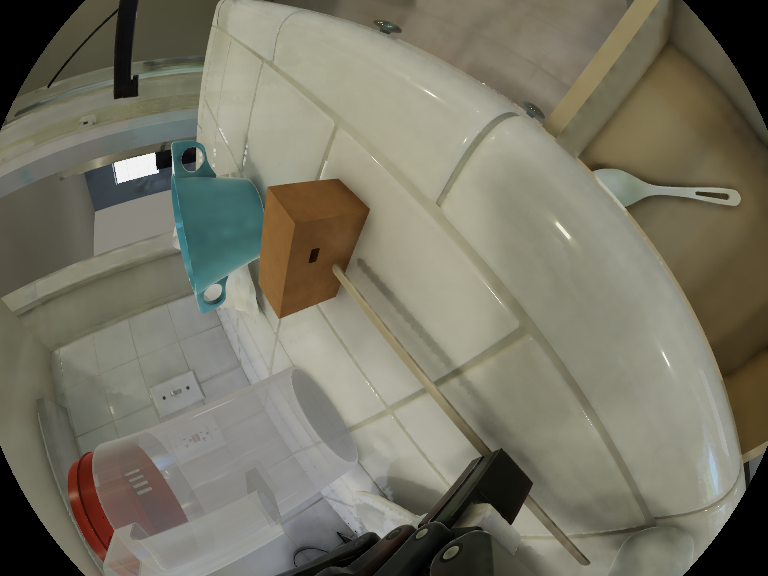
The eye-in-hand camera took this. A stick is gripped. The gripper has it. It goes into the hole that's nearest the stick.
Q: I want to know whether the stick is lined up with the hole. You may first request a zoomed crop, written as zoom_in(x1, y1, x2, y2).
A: zoom_in(260, 230, 360, 330)
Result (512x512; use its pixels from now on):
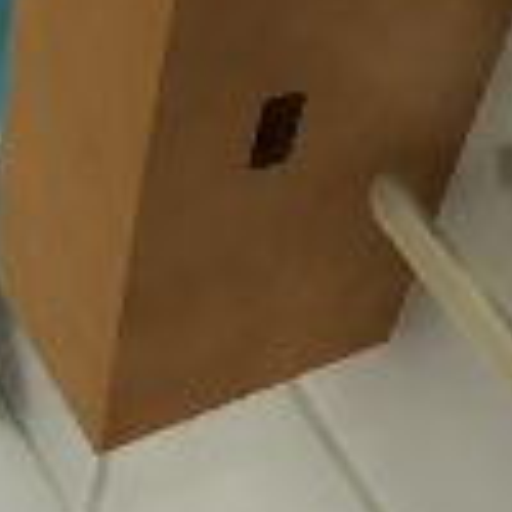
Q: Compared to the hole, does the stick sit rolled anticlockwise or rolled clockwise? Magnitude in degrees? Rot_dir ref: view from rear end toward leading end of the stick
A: Can't tell exactly from this view: somewhere between 17.0° clockwise and 15.0° anticlockwise. I'd look again from closer, or from another side.
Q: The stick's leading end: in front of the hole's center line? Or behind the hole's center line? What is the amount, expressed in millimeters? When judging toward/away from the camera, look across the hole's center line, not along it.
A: behind, 11.2 mm
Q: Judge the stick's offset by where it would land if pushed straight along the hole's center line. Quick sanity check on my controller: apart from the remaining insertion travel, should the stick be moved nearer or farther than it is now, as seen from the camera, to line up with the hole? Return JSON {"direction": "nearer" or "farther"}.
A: {"direction": "nearer"}
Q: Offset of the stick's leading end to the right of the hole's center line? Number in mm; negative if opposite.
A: 3.9
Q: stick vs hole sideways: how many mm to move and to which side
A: 3.9 mm, left
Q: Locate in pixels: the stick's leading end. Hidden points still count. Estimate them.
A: [378, 186]
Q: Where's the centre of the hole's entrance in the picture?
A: [276, 131]
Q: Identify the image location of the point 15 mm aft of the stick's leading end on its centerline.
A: [476, 312]
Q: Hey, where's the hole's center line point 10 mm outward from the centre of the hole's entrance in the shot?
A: [342, 218]
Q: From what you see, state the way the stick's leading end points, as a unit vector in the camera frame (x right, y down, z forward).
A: [-0.60, -0.71, 0.36]
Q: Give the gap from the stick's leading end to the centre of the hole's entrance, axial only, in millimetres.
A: 3.2 mm
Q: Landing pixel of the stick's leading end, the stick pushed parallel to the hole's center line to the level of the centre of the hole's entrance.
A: [358, 160]
